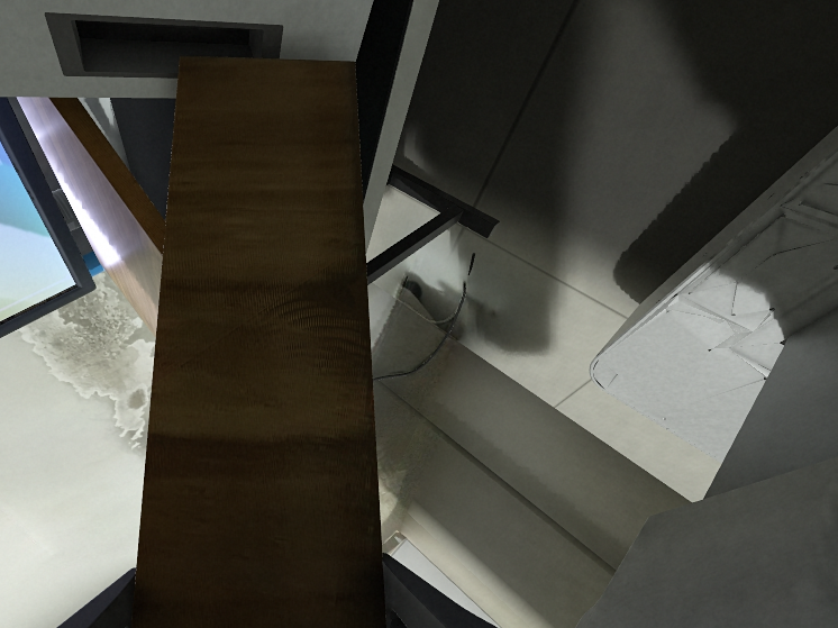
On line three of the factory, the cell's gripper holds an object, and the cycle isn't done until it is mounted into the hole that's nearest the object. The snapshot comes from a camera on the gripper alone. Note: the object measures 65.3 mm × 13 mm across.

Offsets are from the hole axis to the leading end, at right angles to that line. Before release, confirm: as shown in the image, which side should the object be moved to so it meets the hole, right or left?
Left
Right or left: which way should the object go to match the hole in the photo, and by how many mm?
Left, 30 mm
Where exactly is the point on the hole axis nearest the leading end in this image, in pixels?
[179, 68]
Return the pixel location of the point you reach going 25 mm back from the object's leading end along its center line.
[267, 128]
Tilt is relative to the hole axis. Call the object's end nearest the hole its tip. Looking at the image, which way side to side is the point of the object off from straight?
Right
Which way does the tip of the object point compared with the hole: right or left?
Right
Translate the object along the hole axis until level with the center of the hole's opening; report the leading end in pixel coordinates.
[261, 59]
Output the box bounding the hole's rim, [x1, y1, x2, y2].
[70, 20, 263, 75]
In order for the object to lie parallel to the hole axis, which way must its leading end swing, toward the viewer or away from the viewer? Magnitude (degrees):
Away, 1.5°
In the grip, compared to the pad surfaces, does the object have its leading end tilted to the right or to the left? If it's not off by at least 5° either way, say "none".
none
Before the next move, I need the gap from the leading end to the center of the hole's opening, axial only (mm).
10 mm
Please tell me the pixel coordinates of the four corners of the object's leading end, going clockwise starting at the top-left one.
[179, 54], [355, 60], [348, 97], [186, 92]
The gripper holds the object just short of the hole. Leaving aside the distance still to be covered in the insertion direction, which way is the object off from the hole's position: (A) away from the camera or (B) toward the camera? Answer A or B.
A
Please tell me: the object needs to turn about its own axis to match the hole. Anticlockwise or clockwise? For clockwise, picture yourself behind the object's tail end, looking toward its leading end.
Clockwise
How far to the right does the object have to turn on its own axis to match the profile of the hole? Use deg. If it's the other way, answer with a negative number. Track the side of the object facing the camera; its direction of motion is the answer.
8.3
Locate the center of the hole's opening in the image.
[174, 50]
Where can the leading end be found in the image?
[267, 77]
